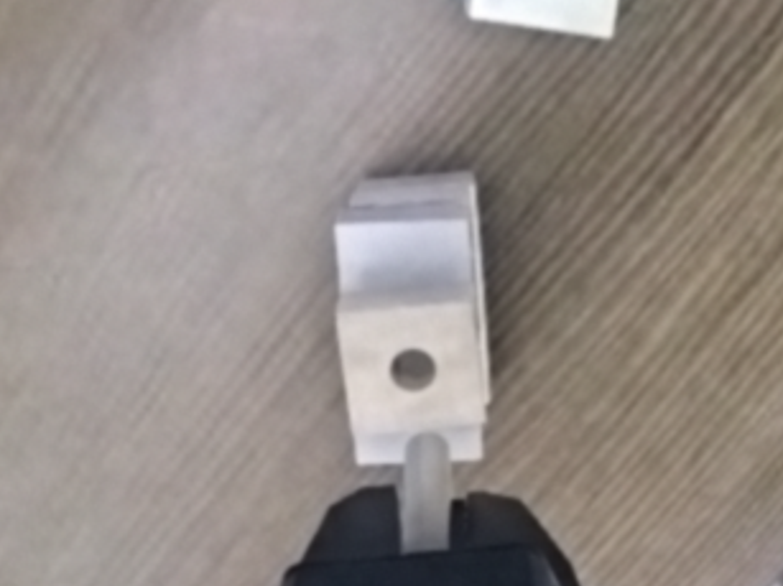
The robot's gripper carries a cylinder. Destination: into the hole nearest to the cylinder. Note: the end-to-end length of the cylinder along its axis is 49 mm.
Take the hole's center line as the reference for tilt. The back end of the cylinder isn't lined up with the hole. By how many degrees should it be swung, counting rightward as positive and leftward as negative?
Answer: -2°
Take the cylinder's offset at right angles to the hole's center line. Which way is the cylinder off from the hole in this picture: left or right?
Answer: right
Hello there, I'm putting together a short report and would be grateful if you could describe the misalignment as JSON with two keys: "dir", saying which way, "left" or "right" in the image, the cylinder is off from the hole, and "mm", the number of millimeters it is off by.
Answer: {"dir": "right", "mm": 3.4}
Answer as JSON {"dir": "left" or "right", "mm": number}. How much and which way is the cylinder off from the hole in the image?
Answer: {"dir": "right", "mm": 3.4}
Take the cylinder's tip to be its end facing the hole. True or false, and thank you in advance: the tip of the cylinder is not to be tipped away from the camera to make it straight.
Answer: False
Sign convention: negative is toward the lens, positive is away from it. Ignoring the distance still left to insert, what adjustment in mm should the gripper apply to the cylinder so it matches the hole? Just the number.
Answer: -3.5
